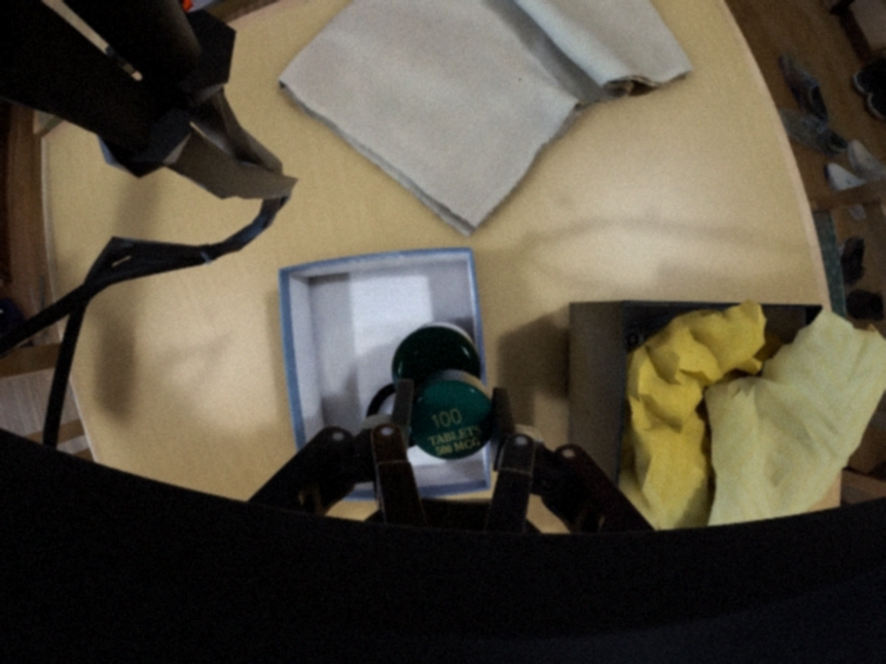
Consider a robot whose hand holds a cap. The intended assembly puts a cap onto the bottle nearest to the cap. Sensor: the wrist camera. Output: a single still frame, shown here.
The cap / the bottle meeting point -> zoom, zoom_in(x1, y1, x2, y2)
zoom_in(380, 320, 550, 490)
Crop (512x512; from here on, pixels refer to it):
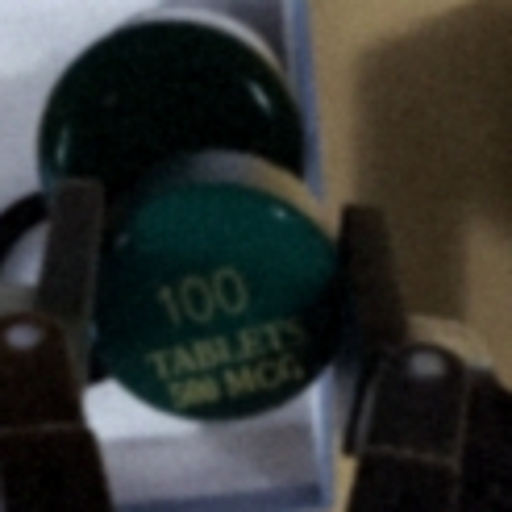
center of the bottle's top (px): [164, 177]
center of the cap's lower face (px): [215, 266]
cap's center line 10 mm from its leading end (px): [216, 291]
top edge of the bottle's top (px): [164, 84]
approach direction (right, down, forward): [0.02, -0.06, 1.00]
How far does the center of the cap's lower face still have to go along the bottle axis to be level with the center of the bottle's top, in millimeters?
Hard to tell when looking along the axis: roughly 0 to 13 mm. A look from the side would settle it.
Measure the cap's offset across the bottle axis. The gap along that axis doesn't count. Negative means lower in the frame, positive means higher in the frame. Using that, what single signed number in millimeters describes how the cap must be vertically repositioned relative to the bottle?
+13.1 mm
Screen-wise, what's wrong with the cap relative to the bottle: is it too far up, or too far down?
It's too far down on the screen.
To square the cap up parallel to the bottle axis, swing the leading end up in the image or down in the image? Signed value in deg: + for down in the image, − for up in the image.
10.1
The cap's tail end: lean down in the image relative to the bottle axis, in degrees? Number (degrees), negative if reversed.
10.1
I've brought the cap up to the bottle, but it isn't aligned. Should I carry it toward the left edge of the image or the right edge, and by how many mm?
The left edge, 8.7 mm
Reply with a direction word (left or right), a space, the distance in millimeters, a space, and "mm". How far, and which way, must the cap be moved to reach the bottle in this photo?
left 8.7 mm
